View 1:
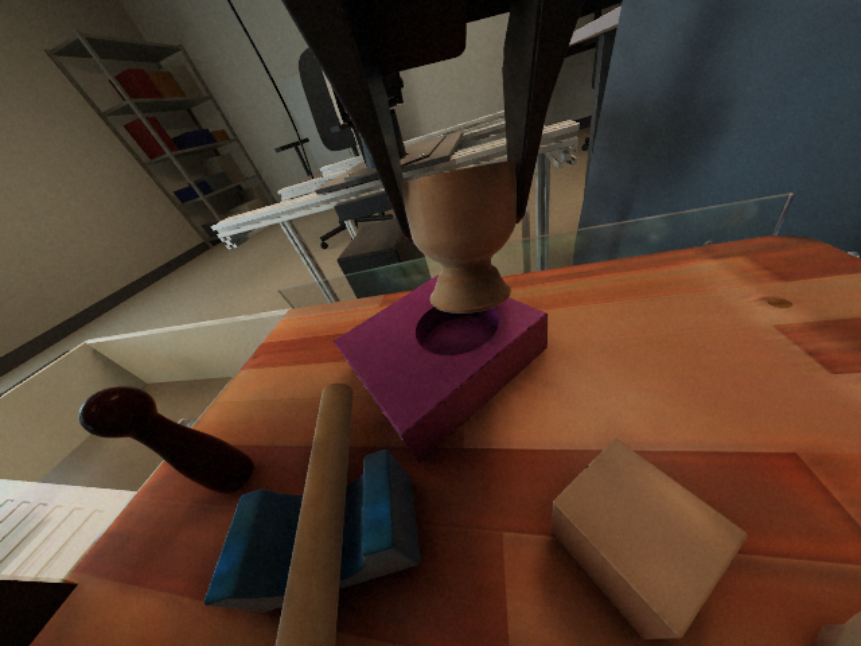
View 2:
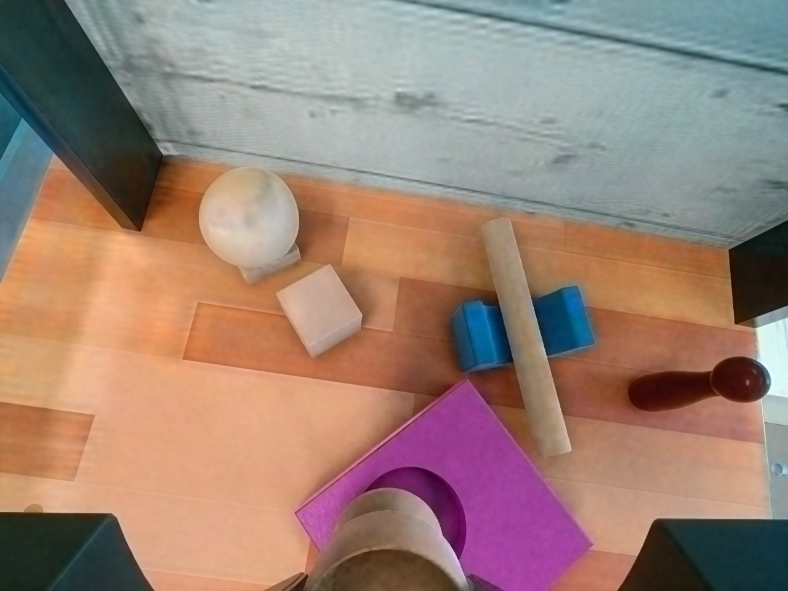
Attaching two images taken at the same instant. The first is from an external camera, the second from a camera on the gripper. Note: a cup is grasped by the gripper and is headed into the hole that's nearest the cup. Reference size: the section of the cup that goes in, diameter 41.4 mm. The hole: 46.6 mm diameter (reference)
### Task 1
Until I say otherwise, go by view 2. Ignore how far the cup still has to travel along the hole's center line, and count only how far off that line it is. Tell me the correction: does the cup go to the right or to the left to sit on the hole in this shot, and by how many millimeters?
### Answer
To the right, 10.4 millimeters
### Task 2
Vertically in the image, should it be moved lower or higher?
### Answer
Higher
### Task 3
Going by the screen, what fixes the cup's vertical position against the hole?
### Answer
Bring it higher
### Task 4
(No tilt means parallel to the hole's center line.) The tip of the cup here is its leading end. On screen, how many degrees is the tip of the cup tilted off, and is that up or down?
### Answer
12°, up
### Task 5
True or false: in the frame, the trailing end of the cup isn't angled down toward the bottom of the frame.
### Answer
False
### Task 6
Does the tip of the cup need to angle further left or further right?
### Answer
Further left
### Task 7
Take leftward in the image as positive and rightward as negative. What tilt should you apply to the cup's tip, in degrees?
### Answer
5°
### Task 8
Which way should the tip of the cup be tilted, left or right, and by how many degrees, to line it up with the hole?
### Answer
Left, 5 degrees
